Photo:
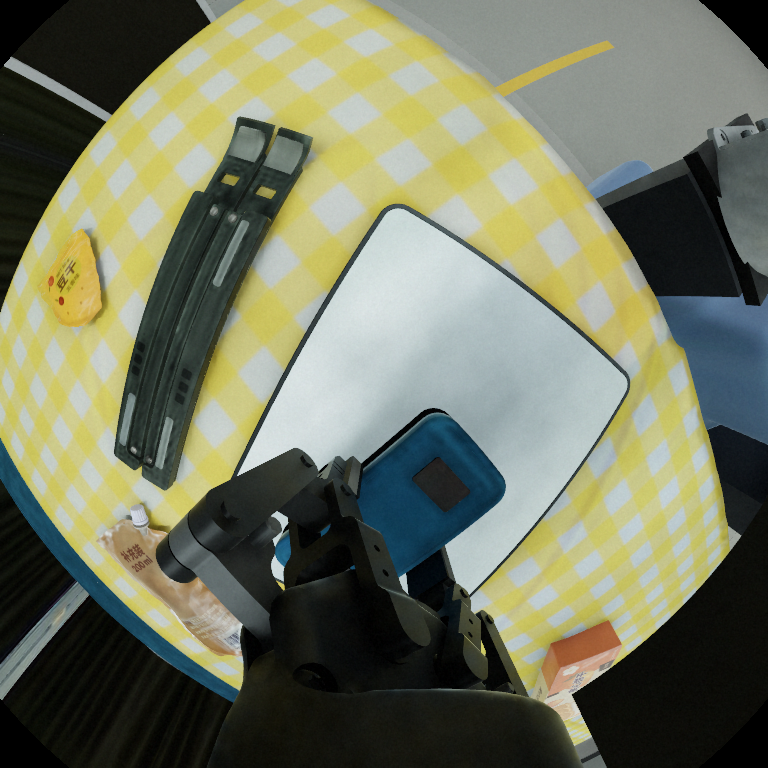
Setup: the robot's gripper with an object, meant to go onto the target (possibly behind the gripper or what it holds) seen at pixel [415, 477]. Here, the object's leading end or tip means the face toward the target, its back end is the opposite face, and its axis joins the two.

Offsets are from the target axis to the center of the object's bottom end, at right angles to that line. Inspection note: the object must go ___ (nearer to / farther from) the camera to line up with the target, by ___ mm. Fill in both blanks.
Farther from, 16.4 mm

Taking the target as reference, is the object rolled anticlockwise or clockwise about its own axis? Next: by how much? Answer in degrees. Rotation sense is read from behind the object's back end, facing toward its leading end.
17° clockwise

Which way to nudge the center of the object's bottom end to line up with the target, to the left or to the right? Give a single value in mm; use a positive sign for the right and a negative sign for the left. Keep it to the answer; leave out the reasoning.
19.9

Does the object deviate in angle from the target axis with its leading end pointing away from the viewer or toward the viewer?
Away

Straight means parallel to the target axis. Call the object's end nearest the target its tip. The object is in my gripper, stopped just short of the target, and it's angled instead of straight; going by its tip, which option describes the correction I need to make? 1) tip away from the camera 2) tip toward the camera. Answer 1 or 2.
2
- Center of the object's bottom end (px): (385, 507)
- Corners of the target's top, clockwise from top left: (391, 194), (636, 380), (424, 639), (203, 539)
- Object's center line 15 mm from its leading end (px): (386, 521)
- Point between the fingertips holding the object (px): (385, 515)
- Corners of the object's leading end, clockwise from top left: (277, 530), (435, 398), (498, 472), (344, 587)
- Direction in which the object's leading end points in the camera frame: [-0.02, -0.13, 0.99]
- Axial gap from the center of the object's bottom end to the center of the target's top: 60.7 mm
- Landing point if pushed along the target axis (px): (384, 460)
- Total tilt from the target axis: 4°
